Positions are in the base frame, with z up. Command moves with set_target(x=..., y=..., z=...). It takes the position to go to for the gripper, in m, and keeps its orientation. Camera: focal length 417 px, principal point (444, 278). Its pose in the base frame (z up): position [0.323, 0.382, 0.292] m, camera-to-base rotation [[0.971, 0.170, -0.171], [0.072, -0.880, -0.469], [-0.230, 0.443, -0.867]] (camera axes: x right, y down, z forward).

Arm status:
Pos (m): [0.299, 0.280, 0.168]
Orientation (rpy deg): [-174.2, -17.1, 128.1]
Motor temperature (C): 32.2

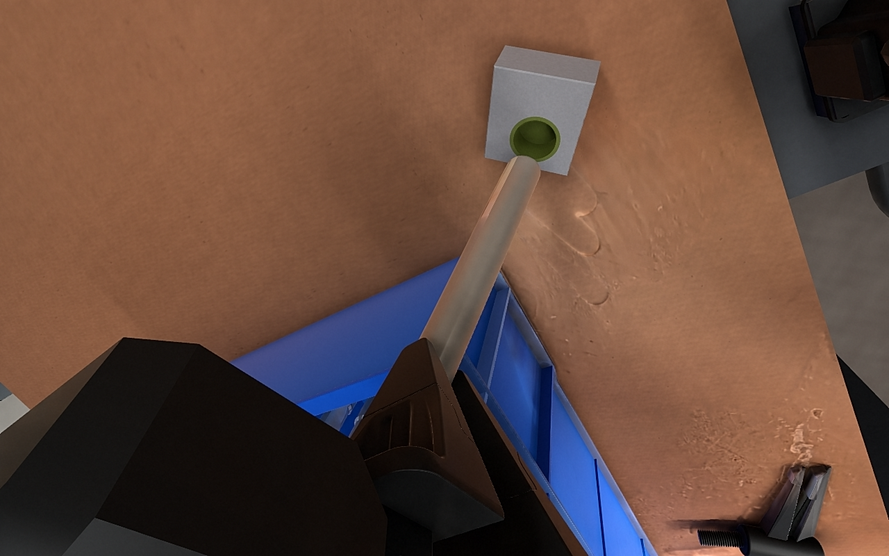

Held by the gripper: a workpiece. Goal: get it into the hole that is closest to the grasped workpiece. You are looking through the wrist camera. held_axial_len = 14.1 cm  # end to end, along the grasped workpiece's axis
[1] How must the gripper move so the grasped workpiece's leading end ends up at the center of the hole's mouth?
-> set_target(x=0.301, y=0.291, z=0.147)

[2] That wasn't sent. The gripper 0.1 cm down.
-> set_target(x=0.299, y=0.280, z=0.167)
